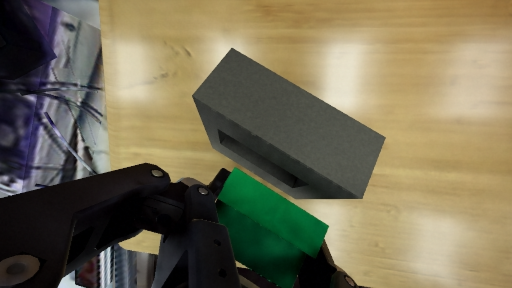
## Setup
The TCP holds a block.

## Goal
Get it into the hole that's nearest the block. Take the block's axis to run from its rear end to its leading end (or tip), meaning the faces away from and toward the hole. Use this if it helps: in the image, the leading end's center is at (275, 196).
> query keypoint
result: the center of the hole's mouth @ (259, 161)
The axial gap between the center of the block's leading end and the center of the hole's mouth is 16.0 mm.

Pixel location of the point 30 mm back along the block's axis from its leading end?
(250, 241)
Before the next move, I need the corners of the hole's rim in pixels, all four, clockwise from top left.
(217, 128), (309, 184), (292, 188), (220, 144)
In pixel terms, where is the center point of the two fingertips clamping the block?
(262, 206)
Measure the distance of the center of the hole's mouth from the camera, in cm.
13.7 cm
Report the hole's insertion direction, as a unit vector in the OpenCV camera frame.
[0.51, -0.81, 0.30]
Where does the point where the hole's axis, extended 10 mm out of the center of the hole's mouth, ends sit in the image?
(251, 173)
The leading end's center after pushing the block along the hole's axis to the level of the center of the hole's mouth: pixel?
(286, 174)
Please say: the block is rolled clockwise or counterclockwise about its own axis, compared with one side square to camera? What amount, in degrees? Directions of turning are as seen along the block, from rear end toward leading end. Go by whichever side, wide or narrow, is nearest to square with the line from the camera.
Clockwise, 15 degrees
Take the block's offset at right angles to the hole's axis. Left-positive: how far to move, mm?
20.6 mm
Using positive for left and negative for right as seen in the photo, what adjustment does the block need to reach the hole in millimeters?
+20.6 mm
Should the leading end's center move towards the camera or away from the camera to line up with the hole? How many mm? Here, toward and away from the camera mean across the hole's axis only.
Can't tell exactly from this view: somewhere between 1.0 mm away and 13.0 mm away. I'd look again from closer, or from another side.
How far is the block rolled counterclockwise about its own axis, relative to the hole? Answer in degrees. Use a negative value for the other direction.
-5
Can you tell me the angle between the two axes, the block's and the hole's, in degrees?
0 degrees
